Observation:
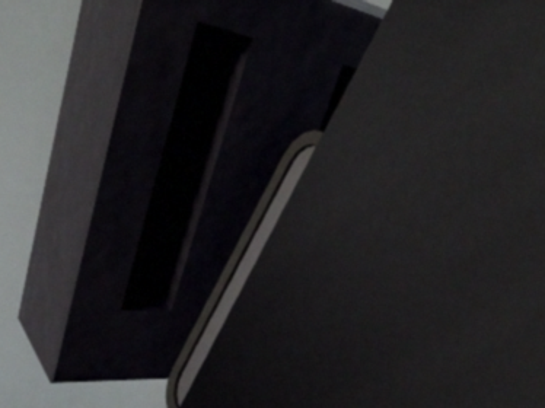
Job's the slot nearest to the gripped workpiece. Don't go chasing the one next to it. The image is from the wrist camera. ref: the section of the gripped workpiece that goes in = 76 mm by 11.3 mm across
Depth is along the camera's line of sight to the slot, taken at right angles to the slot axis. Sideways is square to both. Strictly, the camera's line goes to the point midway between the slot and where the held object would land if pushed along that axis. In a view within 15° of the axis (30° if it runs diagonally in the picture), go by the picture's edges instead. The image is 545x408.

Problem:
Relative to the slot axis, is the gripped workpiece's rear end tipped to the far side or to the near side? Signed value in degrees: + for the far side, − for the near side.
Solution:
-1
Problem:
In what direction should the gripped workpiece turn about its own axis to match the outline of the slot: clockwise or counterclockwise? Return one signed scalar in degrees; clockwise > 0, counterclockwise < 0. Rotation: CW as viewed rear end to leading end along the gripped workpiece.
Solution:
-14
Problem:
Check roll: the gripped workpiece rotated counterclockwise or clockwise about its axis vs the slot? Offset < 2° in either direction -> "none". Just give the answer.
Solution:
clockwise
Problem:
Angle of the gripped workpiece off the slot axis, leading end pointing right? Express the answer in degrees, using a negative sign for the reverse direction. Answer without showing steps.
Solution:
-4
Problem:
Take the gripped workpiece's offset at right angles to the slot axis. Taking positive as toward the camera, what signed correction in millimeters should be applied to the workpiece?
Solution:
+6.0 mm
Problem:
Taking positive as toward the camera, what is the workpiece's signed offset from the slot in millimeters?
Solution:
-6.0 mm
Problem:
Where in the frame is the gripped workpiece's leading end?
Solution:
(244, 271)
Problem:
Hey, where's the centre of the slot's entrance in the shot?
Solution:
(183, 182)
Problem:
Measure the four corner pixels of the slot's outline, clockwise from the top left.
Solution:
(198, 21), (252, 38), (171, 311), (120, 310)
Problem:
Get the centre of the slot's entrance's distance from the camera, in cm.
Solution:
21.6 cm
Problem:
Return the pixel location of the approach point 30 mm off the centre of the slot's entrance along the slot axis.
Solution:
(232, 236)
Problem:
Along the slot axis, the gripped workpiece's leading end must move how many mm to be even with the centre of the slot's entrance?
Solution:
35.1 mm
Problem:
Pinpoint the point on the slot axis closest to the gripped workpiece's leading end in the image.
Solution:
(242, 246)
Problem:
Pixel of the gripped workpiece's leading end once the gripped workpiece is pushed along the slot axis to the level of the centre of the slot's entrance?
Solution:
(185, 205)
